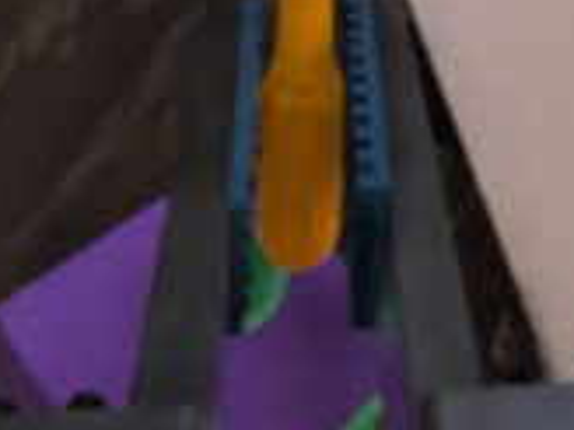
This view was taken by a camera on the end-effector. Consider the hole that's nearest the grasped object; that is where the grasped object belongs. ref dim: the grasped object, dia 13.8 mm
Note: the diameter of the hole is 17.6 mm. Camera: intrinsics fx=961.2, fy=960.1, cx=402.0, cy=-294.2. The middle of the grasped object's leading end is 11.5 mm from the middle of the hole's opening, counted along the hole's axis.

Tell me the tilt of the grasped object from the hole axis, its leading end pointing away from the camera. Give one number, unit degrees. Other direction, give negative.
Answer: -6

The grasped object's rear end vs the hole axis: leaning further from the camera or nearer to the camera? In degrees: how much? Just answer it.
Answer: further, 6°

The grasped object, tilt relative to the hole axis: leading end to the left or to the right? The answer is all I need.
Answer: right

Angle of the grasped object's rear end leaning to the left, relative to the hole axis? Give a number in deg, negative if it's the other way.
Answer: +5

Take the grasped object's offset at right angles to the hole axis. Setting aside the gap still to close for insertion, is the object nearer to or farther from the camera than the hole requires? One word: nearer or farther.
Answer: nearer

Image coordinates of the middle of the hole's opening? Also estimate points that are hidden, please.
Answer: (225, 275)

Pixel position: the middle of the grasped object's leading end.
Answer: (297, 252)

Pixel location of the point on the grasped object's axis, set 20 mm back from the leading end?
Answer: (300, 153)

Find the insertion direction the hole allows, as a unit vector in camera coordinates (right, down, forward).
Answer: [-0.15, 0.92, 0.37]

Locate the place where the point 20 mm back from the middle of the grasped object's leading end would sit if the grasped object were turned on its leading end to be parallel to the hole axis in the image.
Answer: (310, 163)

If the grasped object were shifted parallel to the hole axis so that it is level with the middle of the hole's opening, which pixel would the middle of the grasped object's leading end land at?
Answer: (290, 299)
